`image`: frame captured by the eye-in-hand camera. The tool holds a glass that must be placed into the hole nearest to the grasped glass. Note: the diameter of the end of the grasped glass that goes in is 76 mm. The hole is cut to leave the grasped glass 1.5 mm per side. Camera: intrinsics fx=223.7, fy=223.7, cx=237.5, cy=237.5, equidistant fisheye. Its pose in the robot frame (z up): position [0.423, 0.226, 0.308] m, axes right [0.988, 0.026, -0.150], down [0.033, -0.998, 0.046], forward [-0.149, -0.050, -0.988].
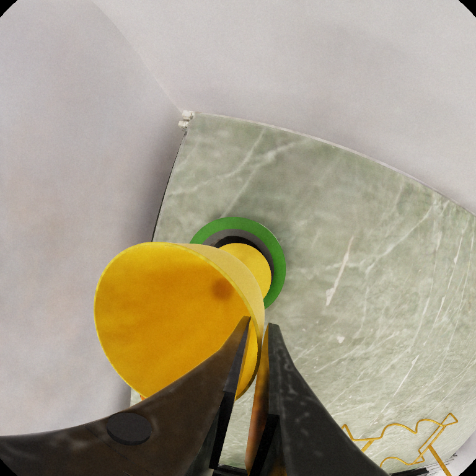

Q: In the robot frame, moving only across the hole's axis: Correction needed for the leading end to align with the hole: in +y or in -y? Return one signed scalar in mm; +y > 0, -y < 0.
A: 5.9
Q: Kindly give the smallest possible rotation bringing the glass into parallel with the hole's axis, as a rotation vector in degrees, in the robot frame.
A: [3, 2, 0]
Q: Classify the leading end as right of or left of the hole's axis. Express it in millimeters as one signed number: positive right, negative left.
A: 6.7
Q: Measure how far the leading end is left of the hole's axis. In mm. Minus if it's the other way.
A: -6.7
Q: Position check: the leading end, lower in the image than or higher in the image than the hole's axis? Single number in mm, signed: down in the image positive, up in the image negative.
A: 6.0
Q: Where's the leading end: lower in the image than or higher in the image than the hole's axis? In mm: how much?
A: 6.0 mm lower
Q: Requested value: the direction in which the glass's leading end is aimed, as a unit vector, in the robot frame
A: [0.04, -0.05, -1.00]
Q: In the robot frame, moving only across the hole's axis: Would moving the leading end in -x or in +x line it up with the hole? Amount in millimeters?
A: 6.9 mm -x
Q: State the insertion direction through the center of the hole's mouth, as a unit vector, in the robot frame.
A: [0.00, 0.00, -1.00]
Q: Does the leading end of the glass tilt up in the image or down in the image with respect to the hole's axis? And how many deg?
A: 3° down
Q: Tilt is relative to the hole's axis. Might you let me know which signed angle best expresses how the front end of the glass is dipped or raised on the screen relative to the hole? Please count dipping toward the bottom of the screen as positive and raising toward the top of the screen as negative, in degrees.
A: +3°
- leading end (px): [237, 277]
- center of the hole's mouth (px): [232, 269]
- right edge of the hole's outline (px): [266, 270]
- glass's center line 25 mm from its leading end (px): [232, 281]
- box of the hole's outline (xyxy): [200, 236, 266, 301]
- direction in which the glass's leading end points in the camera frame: [0.19, 0.00, 0.98]
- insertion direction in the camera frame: [0.15, -0.05, 0.99]
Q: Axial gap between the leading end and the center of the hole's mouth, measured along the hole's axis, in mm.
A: Unclear from nearly end-on: probably 1 to 28 mm. A side view would settle it.
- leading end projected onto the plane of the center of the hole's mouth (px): [238, 274]
